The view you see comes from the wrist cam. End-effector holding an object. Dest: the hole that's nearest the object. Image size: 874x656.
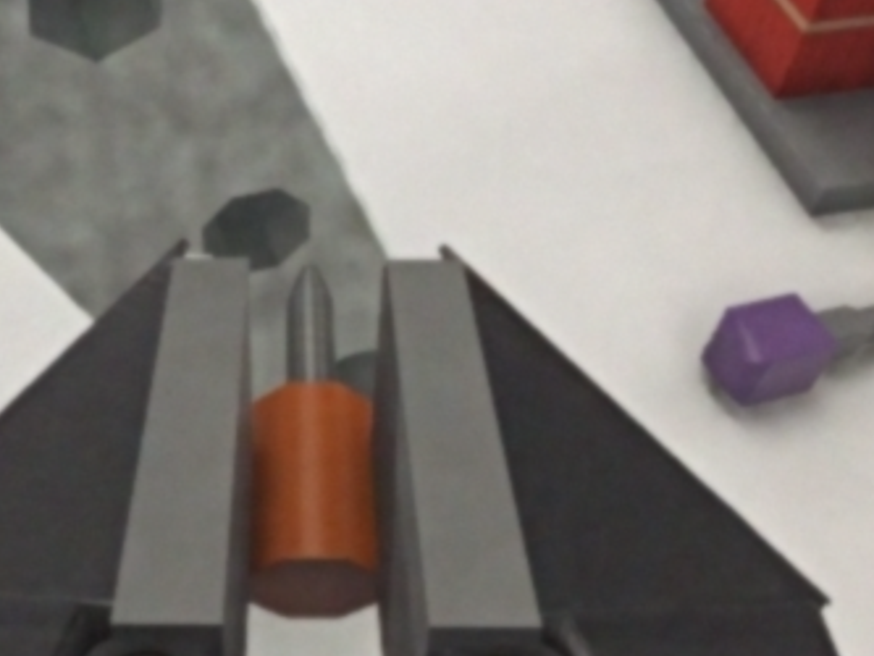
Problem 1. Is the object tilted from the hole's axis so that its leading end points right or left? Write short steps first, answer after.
Leading end at (309, 268)
30 mm back along its center line: (313, 518)
If it were straight, that would be at (409, 502)
The difference has a component of 94.4 px left
At about 11.09 px/mm, that's 94.4 / 11.09 = 8.5 mm
Its rear end leans asin(8.5 / 30) = 16° that way, so its leading end points right
Answer: right
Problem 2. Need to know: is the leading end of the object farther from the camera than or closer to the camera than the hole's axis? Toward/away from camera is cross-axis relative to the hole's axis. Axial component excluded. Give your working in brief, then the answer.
Leading end at (309, 268), hole at (256, 233)
Gap along the axis ≈ 13.2 mm
Pushed straight in, it lands at (275, 187)
Its miss has a component of 35.2 px closer to the camera
Scale that way ≈ 5.91 px/mm
Offset = 35.2 / 5.91 = 6.0 mm
Answer: closer
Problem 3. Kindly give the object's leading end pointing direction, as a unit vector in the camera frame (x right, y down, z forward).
[0.00, -0.77, 0.64]
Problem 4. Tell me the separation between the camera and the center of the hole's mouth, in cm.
13.1 cm
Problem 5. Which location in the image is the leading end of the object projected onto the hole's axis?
(288, 314)
